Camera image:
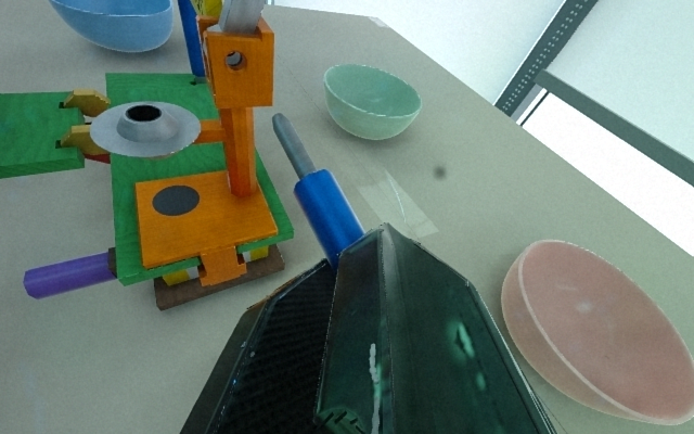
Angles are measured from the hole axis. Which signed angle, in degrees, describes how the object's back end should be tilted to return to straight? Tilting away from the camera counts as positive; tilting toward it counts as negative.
-16.4°
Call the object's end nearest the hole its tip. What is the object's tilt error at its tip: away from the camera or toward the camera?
The tip is off by 16.4° toward the camera.
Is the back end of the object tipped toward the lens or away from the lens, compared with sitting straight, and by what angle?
Away from the lens, 16.4°
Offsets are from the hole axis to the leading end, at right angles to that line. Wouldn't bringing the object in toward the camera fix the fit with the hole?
Yes
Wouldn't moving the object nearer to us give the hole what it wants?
Yes
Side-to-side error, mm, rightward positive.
3.5 mm
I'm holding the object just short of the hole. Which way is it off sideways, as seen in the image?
Right.
